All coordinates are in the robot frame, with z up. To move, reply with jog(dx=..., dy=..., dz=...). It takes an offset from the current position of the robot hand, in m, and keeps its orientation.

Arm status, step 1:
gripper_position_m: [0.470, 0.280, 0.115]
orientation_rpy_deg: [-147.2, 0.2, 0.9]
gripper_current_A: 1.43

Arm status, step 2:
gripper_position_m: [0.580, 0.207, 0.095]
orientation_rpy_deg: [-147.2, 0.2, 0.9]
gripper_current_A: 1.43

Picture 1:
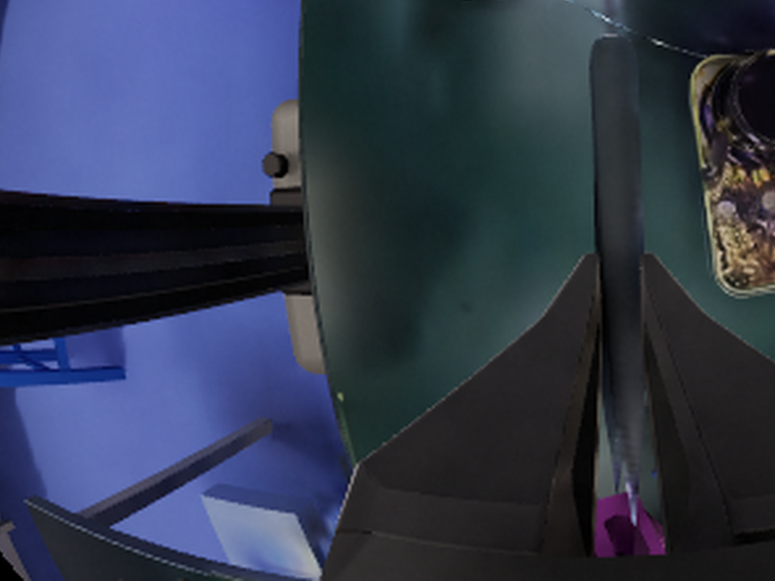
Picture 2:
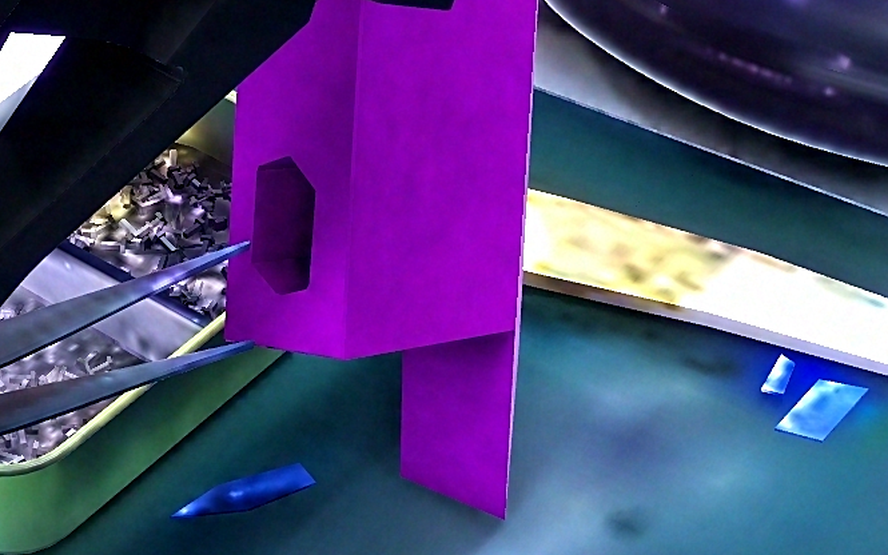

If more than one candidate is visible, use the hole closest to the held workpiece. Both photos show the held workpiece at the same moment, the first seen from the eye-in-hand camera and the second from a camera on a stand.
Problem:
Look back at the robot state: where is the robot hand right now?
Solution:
[0.580, 0.207, 0.095]
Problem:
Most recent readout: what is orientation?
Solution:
[-147.2, 0.2, 0.9]
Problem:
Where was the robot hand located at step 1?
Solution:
[0.470, 0.280, 0.115]
